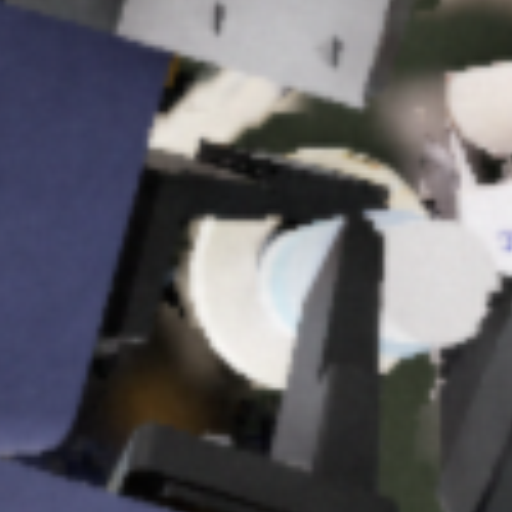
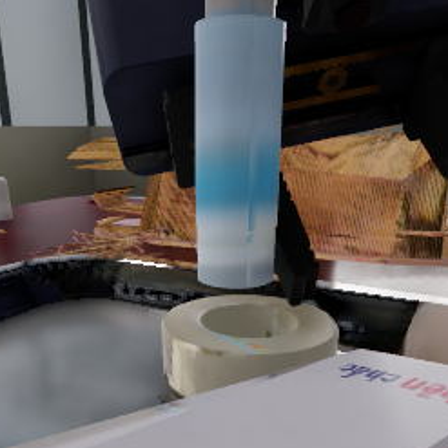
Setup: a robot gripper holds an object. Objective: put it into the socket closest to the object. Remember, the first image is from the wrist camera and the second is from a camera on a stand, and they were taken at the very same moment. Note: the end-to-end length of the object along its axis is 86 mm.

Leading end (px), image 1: (312, 284)
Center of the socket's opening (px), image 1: (322, 271)
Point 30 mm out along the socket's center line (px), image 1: (357, 271)
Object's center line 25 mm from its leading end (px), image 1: (340, 283)
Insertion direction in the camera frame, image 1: [-0.29, -0.02, 0.96]
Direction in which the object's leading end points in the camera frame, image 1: [-0.29, -0.01, 0.96]
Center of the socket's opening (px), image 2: (249, 320)
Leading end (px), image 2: (235, 277)
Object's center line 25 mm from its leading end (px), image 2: (237, 186)
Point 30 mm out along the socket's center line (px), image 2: (251, 213)
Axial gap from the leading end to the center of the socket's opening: 11.6 mm
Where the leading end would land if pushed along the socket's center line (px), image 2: (234, 316)
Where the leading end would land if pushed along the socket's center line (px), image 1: (300, 283)
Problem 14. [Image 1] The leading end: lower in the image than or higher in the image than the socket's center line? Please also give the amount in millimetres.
Lower, 2.4 mm
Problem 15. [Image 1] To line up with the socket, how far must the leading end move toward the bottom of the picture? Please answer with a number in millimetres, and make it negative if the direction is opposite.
-2.4
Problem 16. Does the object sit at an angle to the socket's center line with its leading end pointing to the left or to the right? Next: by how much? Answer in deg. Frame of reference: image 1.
0°
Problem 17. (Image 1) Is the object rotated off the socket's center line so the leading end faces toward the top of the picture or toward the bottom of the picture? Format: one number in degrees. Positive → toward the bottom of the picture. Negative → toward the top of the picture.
0
